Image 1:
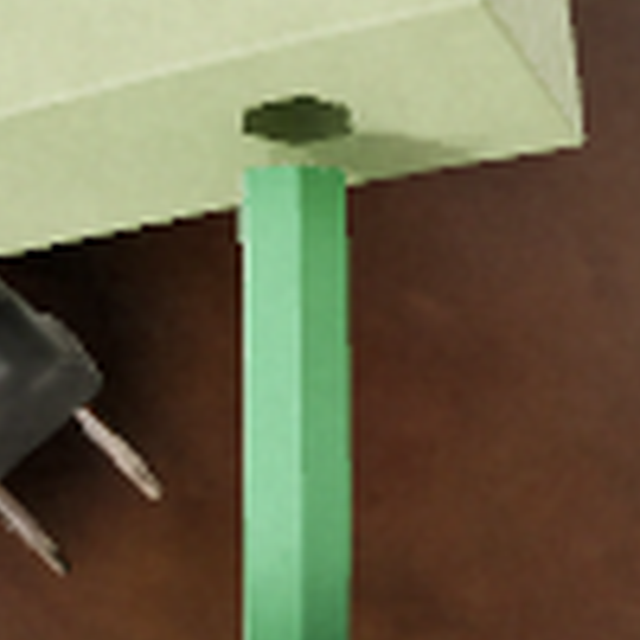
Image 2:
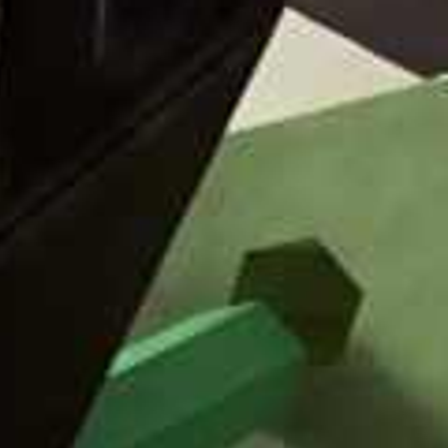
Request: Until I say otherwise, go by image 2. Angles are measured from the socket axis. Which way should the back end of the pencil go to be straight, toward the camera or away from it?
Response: Toward the camera, by 6°.
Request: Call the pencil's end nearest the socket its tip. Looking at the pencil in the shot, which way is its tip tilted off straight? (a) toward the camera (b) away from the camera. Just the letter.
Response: a
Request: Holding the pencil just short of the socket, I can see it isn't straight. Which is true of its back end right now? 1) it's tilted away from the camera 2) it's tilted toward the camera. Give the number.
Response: 1
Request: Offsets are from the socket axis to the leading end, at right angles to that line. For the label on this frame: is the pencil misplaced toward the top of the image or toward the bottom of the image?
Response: Bottom
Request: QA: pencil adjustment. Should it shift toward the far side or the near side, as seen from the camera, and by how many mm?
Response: Near side, 1.6 mm
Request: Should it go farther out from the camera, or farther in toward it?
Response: Farther in toward the camera, 1.6 mm.
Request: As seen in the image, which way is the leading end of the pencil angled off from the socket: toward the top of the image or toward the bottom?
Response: top
